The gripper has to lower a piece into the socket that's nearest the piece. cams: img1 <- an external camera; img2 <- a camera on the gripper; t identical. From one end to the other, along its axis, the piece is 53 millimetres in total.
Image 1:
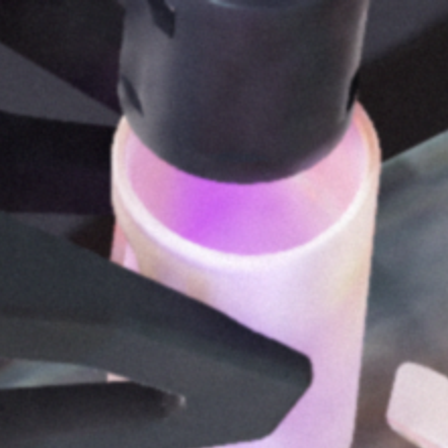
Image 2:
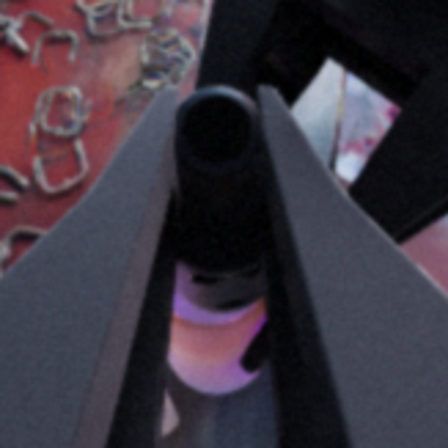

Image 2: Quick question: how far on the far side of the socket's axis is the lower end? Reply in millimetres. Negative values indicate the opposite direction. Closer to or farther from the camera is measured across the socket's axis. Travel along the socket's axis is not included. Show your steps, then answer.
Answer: Image 2: lower end at (221, 236), socket at (210, 248)
Image 1: lower end at (236, 96), socket at (246, 154)
Let g be the gap along the axis, d the offset away from image 2's camera, and s the offset to the right in image 2
s ≈ 2.5 mm
In image 2 it looks 1.9 mm out along the axis: 0.32 g + 0.95 d - 0.02 s = 1.9
In image 1 it looks 6.6 mm out along the axis: 0.59 g - 0.65 d + 0.49 s = 6.6
Solving: g = 8.3 mm, d = -0.7 mm
Final answer: -0.7
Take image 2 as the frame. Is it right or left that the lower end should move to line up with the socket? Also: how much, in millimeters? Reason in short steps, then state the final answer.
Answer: Lower end at (221, 236), socket at (210, 248)
Gap along the axis ≈ 8.4 mm
Pushed straight in, it lands at (222, 251)
Its miss has a component of 11.3 px right
Scale that way ≈ 4.53 px/mm
Offset = 11.3 / 4.53 = 2.5 mm
Final answer: left, 2.5 mm
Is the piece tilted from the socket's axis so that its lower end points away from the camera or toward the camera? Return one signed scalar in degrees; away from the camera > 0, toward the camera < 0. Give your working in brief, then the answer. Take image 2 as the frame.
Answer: Lower end at (221, 236)
50 mm back along its center line: (217, 136)
If it were straight, that would be at (215, 115)
The difference has a component of 19.8 px toward the camera
At about 6.1 px/mm, that's 19.8 / 6.1 = 3.2 mm
Its upper end leans asin(3.2 / 50) = 4° that way, so its lower end points away from the camera
Final answer: 4
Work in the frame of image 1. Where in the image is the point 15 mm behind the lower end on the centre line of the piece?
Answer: (246, 11)
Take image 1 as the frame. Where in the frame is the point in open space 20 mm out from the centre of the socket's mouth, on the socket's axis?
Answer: (252, 50)
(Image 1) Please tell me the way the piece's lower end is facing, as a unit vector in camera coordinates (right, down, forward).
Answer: [-0.08, 0.58, 0.81]
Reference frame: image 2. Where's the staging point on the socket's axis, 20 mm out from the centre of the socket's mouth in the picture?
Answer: (207, 211)
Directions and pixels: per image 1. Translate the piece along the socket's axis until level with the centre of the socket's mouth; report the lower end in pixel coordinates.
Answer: (234, 139)
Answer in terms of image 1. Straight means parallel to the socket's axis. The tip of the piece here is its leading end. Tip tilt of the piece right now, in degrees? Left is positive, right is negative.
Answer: +2°
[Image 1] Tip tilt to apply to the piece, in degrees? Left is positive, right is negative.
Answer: -2°
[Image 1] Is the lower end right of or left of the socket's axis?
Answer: left
